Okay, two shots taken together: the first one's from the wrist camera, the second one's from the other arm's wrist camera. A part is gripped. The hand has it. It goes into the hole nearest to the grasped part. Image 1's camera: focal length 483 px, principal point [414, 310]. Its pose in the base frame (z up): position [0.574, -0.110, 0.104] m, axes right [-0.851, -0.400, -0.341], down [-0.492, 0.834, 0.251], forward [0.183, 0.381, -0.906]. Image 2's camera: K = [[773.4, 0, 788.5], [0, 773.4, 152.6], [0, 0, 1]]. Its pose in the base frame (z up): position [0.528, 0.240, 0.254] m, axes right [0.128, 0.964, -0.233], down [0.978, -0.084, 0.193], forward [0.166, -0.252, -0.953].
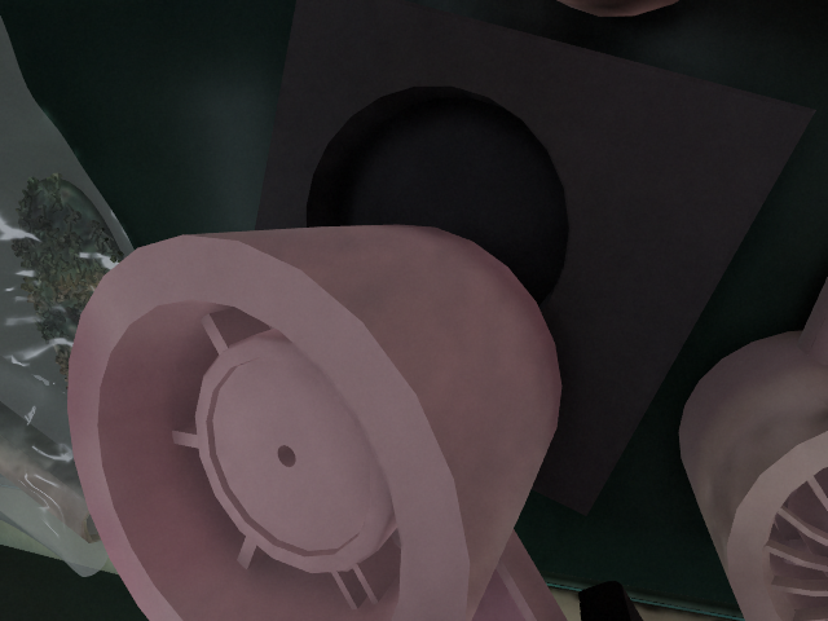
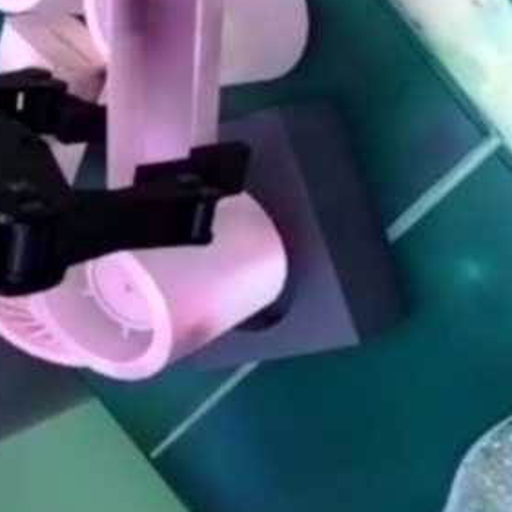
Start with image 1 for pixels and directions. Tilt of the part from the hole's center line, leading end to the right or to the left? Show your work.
Leading end at [409, 374]
30 mm back along its center line: [318, 434]
If it were straight, that would be at [338, 449]
The difference has a component of 21.0 px to the left
At about 6.08 px/mm, that's 21.0 / 6.08 = 3.5 mm
Its tail end leans asin(3.5 / 30) = 7° that way, so its leading end points to the right
Final answer: right

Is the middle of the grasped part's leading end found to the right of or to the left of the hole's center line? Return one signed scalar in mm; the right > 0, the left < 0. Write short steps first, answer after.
Leading end at [409, 374], hole at [424, 234]
Gap along the axis ≈ 21.0 mm
Pushed straight in, it lands at [439, 342]
Its miss has a component of 16.2 px to the right
Scale that way ≈ 4.03 px/mm
Offset = 16.2 / 4.03 = 4.0 mm
Final answer: 4.0

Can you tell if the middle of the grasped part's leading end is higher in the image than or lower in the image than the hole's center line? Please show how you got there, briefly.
Leading end at [409, 374], hole at [424, 234]
Gap along the axis ≈ 21.0 mm
Pushed straight in, it lands at [439, 342]
Its miss has a component of 106.0 px toward the bottom of the picture
Scale that way ≈ 4.11 px/mm
Offset = 106.0 / 4.11 = 25.8 mm
Final answer: lower

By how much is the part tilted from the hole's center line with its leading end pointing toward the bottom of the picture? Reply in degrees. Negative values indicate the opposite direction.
3
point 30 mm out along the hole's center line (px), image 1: [370, 253]
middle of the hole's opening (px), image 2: [235, 264]
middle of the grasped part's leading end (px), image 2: [220, 244]
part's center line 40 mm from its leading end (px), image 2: [119, 292]
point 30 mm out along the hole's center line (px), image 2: [166, 288]
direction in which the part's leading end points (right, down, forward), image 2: [0.21, -0.31, 0.92]
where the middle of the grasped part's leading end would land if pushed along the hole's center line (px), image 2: [266, 229]

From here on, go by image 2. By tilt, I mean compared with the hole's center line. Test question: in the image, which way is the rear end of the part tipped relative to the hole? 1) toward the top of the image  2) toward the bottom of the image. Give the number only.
2

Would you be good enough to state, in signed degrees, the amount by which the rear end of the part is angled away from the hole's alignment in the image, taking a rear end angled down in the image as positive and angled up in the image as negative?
+7°

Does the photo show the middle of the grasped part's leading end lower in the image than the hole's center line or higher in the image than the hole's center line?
higher

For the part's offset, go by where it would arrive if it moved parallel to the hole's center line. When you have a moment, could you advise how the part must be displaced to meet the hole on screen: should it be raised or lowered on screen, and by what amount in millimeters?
Lowered, 9.8 mm

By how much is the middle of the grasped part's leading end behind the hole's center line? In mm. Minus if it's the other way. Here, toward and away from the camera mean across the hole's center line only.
-24.2
